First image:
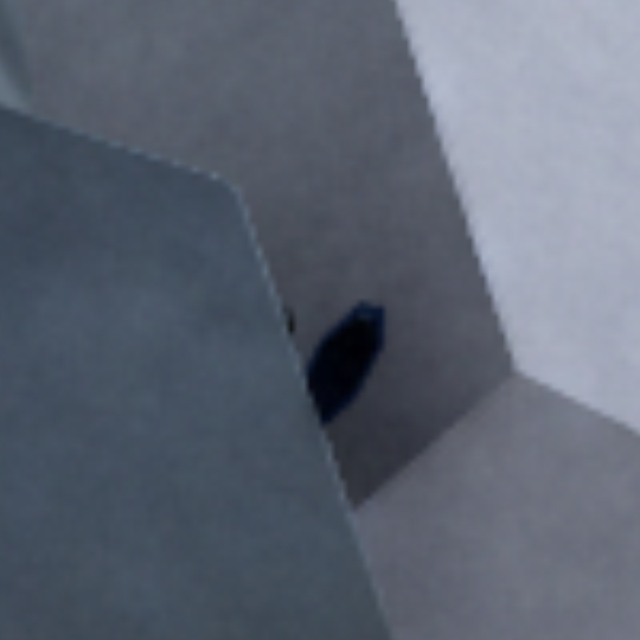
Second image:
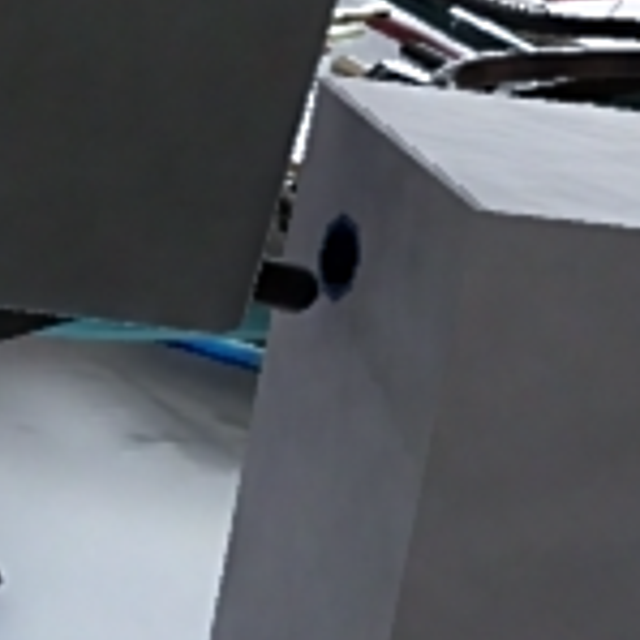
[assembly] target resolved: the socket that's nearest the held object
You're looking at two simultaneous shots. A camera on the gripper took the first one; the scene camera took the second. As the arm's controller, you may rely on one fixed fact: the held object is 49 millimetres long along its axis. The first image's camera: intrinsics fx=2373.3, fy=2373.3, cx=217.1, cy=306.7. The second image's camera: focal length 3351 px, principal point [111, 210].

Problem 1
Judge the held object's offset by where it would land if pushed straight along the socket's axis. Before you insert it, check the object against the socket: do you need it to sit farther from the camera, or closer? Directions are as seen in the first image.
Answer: Closer

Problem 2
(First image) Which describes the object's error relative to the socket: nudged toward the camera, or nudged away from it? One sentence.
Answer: It's nudged away from the camera.

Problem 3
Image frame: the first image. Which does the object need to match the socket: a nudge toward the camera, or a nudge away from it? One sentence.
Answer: It needs a nudge toward the camera.

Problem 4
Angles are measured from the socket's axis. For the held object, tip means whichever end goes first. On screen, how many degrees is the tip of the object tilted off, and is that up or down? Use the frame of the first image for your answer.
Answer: 12°, up

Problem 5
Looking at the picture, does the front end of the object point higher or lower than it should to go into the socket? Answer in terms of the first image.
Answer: higher

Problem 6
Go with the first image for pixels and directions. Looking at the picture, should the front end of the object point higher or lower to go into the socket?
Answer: lower
